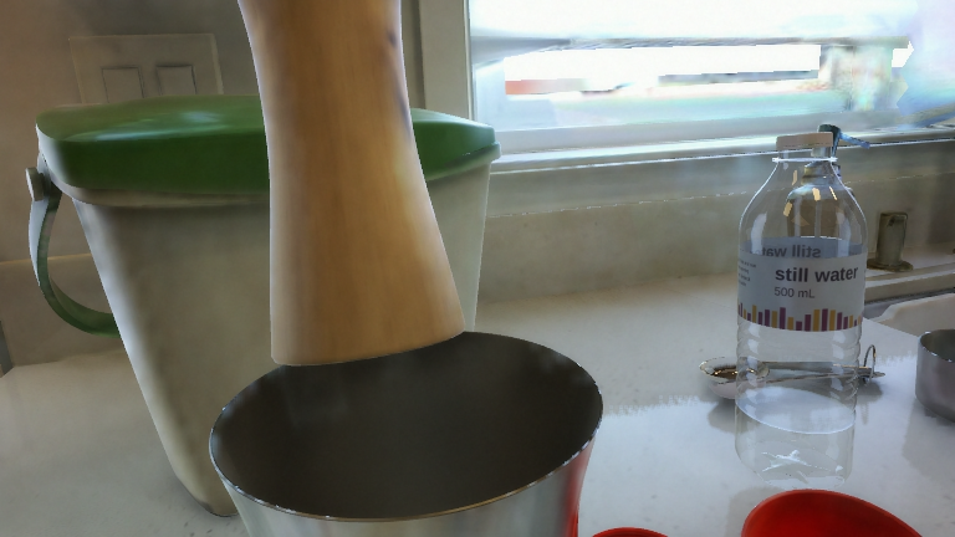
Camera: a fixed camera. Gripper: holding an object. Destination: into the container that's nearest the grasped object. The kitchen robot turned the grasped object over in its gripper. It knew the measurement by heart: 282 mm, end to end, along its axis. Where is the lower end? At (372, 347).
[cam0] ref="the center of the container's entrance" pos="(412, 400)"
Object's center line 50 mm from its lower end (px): (339, 124)
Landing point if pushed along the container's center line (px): (376, 385)
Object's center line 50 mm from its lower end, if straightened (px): (349, 116)
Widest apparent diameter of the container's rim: 386 px
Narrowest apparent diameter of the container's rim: 181 px
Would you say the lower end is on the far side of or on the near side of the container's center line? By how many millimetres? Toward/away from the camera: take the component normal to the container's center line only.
Far side, 9.4 mm
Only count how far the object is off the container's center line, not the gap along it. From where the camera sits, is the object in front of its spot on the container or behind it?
behind
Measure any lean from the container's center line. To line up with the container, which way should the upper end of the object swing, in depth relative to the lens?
Toward the lens
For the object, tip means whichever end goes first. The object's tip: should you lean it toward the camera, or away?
away
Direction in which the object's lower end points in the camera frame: [0.15, 0.99, 0.02]
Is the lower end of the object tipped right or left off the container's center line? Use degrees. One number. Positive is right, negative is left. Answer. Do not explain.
+3.3
